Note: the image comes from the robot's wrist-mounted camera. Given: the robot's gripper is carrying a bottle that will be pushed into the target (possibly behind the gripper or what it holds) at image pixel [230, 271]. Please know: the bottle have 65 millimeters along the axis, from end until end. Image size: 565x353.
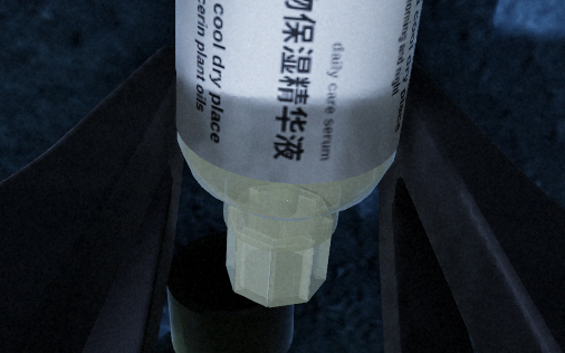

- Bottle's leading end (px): [275, 272]
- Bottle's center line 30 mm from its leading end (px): [291, 78]
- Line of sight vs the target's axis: 49 deg
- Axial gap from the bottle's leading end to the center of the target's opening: 1.5 mm
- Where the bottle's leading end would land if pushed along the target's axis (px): [275, 280]
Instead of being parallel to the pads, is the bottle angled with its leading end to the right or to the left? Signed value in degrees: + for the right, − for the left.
0
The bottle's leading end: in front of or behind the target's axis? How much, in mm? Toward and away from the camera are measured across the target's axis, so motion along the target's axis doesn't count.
In front, 2.2 mm
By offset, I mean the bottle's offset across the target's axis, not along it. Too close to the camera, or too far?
Too close.
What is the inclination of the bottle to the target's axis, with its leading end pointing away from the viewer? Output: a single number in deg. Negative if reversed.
0
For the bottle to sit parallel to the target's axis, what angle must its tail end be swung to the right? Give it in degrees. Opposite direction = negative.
-4
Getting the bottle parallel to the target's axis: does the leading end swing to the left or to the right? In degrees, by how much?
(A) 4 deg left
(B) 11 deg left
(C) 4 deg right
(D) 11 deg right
C
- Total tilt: 4 deg
